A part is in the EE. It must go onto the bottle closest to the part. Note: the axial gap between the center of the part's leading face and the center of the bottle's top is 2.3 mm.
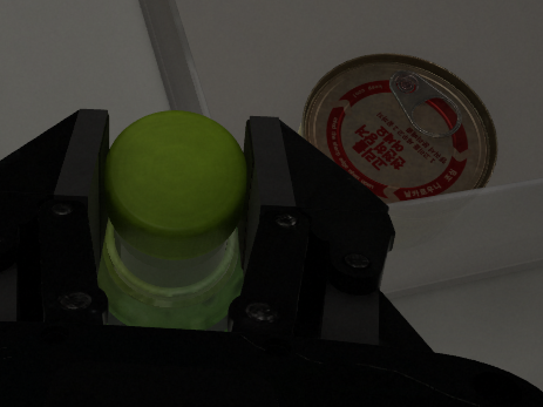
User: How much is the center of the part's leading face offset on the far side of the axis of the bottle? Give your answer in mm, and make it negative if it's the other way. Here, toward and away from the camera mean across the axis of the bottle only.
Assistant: 4
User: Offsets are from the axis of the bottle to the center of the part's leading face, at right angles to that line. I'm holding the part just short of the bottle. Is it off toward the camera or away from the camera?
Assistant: It's off away from the camera.
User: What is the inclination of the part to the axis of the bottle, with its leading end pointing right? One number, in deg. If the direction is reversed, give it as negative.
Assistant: 1
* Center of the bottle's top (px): (172, 214)
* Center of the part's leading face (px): (174, 195)
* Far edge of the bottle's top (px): (176, 162)
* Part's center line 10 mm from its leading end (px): (175, 174)
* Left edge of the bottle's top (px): (112, 209)
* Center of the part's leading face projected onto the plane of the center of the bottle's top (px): (174, 200)
